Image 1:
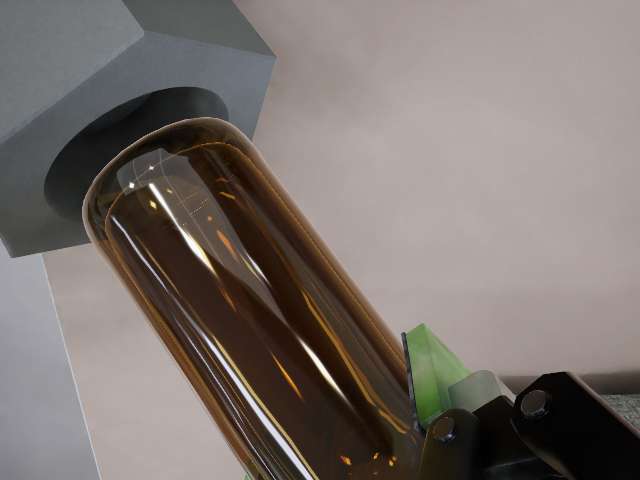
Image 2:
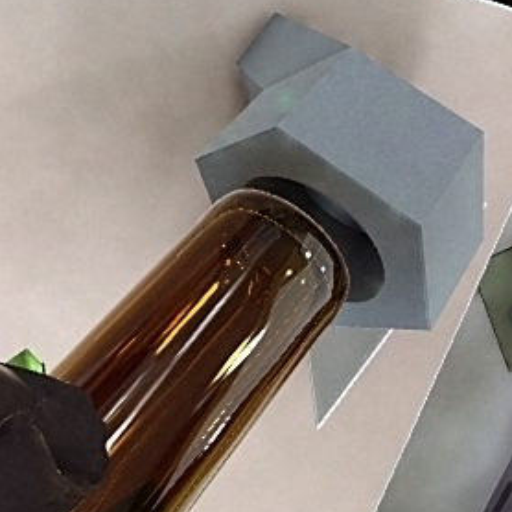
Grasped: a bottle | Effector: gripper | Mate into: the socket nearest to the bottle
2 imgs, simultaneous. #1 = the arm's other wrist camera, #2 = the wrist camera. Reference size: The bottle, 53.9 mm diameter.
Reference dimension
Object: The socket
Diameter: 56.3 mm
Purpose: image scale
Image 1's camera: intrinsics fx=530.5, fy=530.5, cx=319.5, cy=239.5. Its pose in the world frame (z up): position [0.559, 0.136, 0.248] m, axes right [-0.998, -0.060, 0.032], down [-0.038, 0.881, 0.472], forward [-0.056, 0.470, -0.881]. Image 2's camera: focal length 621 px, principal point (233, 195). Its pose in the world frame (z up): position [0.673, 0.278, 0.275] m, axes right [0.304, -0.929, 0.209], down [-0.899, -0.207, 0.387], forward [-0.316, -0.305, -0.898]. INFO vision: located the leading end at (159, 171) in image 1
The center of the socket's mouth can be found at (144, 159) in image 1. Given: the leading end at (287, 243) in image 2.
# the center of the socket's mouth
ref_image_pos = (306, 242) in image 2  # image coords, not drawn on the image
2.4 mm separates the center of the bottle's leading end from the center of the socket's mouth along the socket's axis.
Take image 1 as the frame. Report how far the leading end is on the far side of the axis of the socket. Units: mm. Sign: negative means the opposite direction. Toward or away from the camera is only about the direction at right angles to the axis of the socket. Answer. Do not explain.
6.0
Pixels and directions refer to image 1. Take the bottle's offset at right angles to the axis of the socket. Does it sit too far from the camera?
Yes.
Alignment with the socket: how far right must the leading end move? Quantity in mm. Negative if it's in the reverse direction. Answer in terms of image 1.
-1.9
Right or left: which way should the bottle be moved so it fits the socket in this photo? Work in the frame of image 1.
left
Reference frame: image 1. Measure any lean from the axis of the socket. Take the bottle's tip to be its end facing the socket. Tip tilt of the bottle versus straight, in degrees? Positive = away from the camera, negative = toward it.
-2°
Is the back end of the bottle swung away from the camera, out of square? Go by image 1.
Yes
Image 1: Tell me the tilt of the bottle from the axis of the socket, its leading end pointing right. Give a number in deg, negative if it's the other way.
-1
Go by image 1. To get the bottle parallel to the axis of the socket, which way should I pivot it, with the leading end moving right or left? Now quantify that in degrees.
right, 1°
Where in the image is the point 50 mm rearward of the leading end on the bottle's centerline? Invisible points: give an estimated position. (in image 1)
(257, 307)
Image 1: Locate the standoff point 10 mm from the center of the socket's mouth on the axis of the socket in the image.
(162, 186)
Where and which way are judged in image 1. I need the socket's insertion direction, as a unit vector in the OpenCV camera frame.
[-0.58, -0.79, 0.20]
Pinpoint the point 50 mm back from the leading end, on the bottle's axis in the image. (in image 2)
(190, 356)
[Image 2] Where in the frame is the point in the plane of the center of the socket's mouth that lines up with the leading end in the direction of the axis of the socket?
(291, 238)
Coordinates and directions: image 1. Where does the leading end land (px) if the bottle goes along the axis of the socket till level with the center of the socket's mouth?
(155, 164)
